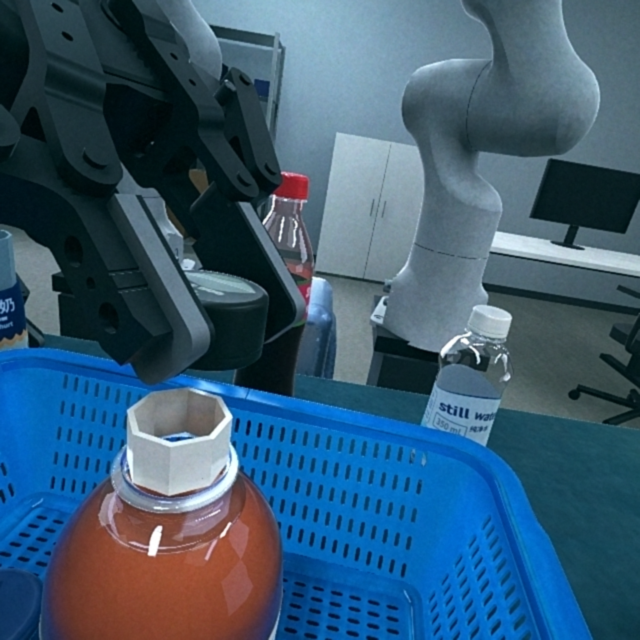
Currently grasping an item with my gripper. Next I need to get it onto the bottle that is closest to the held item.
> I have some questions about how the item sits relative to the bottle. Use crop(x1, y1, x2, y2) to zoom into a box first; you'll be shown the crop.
crop(60, 220, 300, 460)
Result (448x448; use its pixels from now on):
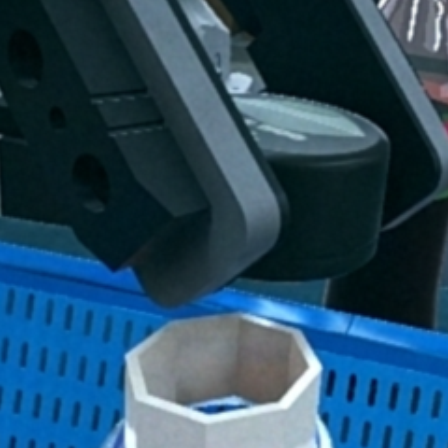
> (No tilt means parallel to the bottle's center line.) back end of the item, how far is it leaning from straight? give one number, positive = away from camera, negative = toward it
+2°
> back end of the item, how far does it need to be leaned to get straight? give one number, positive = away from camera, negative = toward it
-2°
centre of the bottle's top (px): (226, 361)
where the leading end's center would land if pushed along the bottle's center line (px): (263, 312)
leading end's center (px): (269, 234)
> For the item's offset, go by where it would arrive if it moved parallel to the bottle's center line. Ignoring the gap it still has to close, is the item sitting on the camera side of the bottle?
No
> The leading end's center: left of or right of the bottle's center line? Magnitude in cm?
0.47 cm right
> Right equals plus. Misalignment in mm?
4.7 mm
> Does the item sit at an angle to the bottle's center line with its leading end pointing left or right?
left
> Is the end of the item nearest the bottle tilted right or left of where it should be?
left
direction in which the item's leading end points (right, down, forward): [-0.20, 0.93, 0.31]
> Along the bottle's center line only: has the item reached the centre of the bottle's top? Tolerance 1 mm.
no
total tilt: 4°
